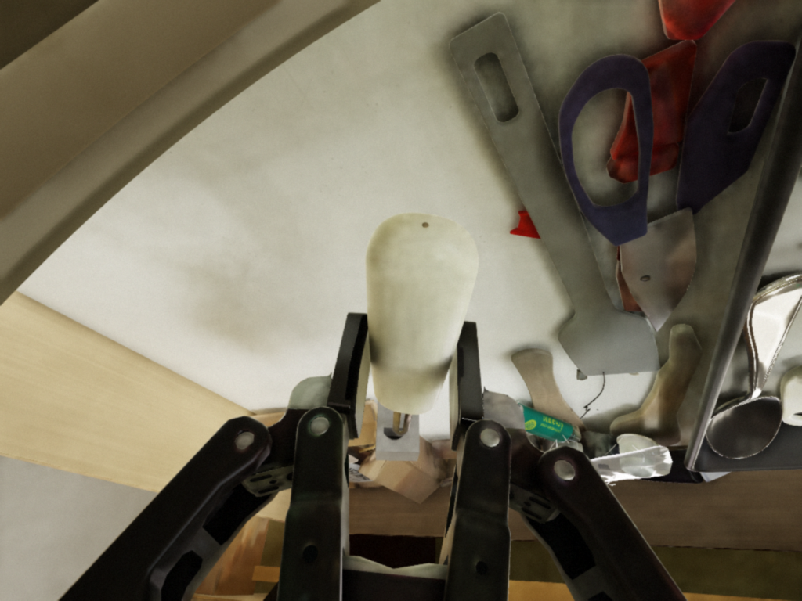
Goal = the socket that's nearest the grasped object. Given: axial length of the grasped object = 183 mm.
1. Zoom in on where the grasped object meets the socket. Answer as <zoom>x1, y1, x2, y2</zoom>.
<zoom>350, 390, 450, 490</zoom>
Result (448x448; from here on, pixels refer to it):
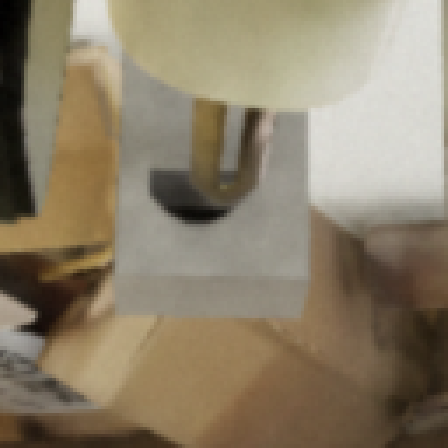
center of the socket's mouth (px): [199, 196]
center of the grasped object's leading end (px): [224, 202]
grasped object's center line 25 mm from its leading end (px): [232, 148]
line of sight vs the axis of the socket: 16°
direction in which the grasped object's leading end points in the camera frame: [-0.04, 0.55, 0.84]
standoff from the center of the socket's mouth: 9.3 mm
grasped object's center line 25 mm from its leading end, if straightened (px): [230, 144]
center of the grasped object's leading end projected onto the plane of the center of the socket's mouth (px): [222, 221]
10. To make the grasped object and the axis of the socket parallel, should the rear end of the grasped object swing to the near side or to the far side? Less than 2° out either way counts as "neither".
neither
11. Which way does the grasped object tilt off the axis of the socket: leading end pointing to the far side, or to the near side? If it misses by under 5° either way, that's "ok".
ok
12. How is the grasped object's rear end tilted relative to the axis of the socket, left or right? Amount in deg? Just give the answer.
right, 1°
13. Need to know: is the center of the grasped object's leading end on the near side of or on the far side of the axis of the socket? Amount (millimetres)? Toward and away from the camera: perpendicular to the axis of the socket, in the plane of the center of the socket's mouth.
near side, 3.2 mm
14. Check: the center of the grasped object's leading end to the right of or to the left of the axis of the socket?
right
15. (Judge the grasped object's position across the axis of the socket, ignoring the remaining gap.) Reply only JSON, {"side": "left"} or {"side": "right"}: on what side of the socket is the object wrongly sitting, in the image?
{"side": "right"}
